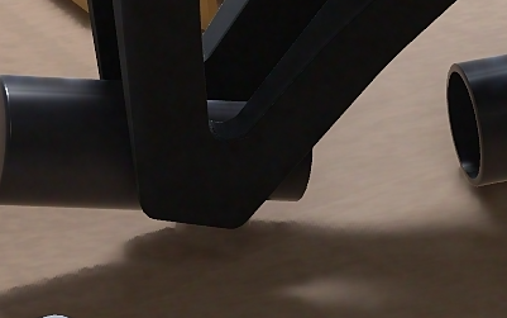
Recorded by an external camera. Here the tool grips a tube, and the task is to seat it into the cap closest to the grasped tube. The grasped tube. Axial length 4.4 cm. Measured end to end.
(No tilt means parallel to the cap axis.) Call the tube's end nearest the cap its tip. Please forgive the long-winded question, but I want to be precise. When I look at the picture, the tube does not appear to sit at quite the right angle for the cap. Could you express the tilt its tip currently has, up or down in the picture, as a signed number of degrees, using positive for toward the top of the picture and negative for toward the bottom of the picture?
-12°

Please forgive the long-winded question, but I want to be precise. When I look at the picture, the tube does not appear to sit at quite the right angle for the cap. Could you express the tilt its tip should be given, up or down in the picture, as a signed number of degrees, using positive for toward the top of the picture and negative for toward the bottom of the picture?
+12°

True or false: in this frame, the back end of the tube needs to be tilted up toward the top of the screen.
False

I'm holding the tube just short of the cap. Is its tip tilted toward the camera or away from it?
Away from the camera.

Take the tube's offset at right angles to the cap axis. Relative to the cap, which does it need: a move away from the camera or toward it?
away

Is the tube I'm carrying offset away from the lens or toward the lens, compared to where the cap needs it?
It's offset toward the lens.
